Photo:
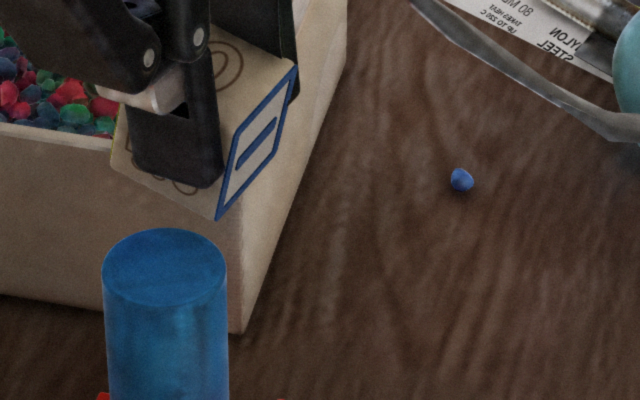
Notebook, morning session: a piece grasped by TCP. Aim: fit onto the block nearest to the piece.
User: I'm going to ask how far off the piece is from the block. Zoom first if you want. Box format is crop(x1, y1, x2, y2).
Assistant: crop(20, 40, 330, 350)
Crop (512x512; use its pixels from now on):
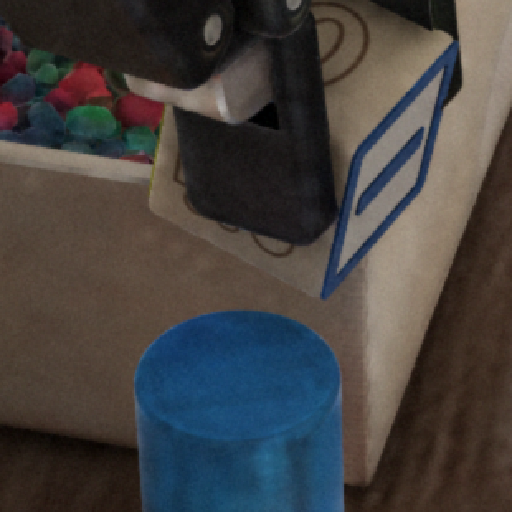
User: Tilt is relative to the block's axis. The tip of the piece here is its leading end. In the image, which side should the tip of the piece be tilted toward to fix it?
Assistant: Right
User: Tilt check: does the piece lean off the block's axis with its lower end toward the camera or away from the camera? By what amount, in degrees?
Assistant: away, 5°
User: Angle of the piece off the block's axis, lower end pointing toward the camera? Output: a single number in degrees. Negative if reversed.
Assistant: -5
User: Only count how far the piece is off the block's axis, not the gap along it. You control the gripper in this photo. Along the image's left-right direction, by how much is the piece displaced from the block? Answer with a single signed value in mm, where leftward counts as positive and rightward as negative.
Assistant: -7.7 mm
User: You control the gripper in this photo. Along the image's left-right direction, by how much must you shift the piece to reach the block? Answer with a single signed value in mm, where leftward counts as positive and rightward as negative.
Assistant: +7.7 mm
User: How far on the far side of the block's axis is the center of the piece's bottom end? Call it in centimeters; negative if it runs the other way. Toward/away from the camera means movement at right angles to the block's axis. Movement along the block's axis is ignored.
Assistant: 2.05
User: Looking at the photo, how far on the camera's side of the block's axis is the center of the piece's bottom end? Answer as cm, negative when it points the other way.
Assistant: -2.05
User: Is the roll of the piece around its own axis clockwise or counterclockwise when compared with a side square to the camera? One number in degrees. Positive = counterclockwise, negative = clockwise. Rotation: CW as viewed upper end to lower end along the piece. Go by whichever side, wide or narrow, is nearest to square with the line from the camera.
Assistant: -26
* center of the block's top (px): (237, 374)
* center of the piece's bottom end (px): (284, 198)
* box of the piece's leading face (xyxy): [138, 97, 428, 305]
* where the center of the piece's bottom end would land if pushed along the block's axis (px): (287, 278)
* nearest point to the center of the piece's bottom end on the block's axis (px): (233, 294)
